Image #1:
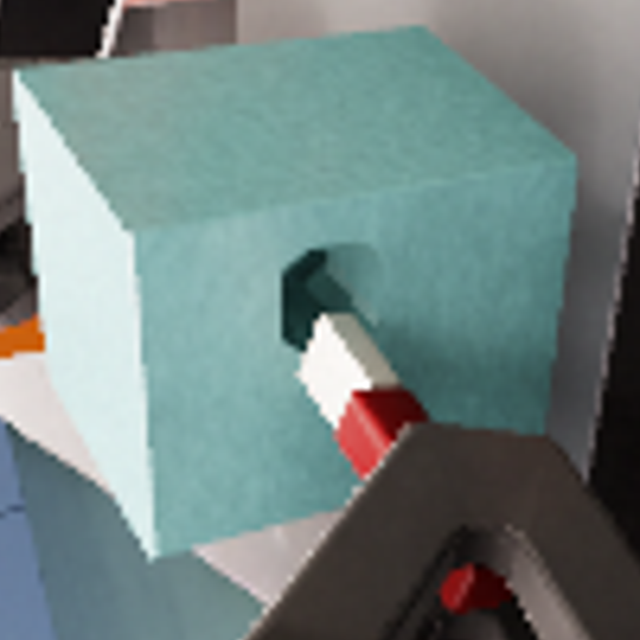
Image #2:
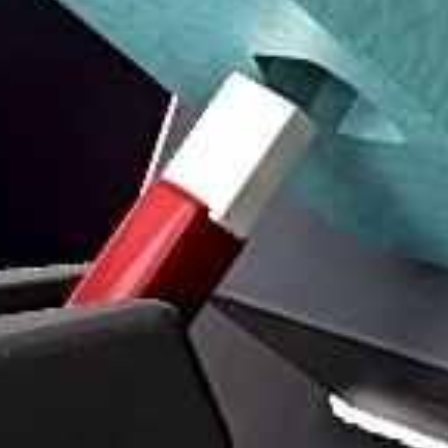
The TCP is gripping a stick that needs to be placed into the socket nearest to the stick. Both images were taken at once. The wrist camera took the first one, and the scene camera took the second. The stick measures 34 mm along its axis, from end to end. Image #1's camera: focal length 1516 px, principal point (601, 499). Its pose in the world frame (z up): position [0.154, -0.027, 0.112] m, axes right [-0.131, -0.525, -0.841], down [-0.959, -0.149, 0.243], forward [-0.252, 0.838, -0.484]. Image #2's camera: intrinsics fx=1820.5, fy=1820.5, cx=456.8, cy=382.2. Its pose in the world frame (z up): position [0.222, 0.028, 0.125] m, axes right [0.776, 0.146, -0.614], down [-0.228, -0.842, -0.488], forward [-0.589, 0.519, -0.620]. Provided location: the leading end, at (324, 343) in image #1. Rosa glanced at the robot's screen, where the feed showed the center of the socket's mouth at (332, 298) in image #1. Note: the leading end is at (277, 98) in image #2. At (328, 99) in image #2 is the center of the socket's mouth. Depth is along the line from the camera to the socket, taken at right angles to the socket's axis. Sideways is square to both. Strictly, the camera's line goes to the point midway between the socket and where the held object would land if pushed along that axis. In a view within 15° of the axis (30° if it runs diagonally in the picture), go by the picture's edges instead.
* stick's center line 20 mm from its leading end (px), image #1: (419, 481)
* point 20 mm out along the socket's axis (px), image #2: (189, 324)
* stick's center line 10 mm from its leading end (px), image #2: (203, 206)
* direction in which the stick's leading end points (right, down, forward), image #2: [0.56, -0.83, 0.02]
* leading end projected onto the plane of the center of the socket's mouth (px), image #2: (285, 85)
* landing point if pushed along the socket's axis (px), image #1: (319, 337)
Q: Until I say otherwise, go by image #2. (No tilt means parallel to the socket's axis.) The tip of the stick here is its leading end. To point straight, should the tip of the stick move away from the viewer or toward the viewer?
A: away
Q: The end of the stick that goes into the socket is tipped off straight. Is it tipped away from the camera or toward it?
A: toward
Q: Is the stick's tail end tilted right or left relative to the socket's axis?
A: left
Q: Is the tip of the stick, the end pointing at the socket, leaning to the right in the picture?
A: Yes
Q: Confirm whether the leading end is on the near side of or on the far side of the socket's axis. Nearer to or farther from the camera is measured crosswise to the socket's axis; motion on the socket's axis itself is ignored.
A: far side
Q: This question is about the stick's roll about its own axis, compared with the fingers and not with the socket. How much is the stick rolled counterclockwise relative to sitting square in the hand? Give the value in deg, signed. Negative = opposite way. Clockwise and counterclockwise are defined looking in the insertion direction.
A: -14
